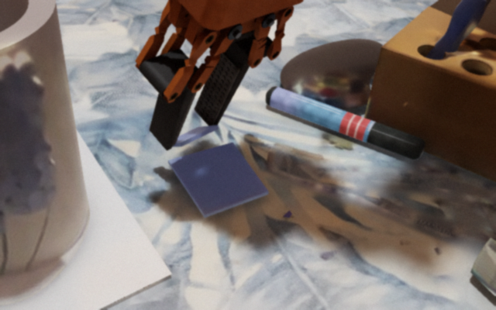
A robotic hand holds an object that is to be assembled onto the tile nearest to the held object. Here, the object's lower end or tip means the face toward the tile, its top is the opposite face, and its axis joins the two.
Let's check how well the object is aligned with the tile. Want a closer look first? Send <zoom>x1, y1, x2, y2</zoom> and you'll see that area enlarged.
<zoom>70, 60, 290, 280</zoom>
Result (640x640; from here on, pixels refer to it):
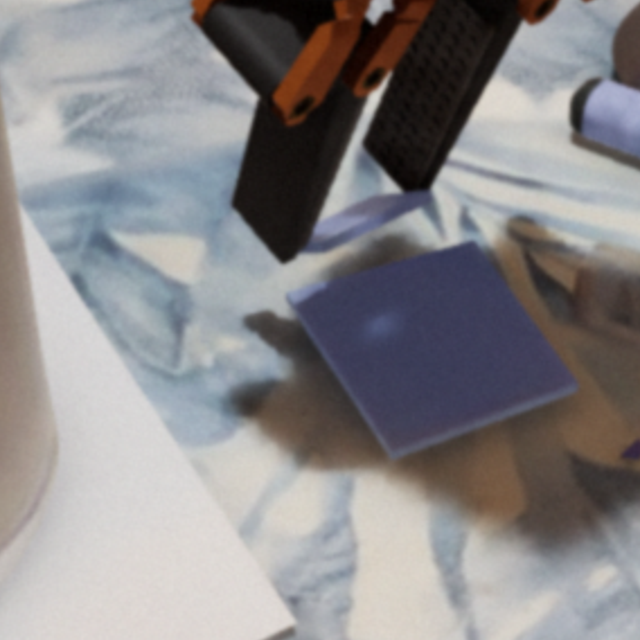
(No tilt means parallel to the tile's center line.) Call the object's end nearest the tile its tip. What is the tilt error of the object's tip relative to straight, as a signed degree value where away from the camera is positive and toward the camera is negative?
-26°
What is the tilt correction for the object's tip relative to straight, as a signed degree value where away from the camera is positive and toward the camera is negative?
+26°
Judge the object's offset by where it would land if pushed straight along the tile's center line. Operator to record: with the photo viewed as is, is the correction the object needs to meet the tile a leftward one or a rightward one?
Rightward
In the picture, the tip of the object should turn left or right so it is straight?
left
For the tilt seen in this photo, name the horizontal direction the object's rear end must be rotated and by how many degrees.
Right, 17°
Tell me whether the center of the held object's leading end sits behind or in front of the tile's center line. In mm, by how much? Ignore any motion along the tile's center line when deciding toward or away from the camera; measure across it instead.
behind, 13.3 mm
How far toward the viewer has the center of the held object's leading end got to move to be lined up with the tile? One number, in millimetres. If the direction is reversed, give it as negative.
+13.3
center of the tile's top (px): (433, 335)
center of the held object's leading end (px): (356, 227)
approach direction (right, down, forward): [-0.05, 0.75, 0.66]
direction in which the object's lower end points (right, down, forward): [0.27, 0.92, 0.27]
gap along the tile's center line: 25.1 mm
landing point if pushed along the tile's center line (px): (357, 300)
